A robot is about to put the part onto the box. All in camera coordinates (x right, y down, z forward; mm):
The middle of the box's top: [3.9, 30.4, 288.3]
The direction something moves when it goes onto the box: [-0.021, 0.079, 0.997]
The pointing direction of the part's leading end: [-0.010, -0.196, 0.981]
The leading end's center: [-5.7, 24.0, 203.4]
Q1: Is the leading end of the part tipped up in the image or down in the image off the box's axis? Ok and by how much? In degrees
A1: up, 15.8°
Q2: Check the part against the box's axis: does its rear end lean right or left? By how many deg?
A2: left, 0.6°
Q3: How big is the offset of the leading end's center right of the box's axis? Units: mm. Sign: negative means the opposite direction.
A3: -11.4
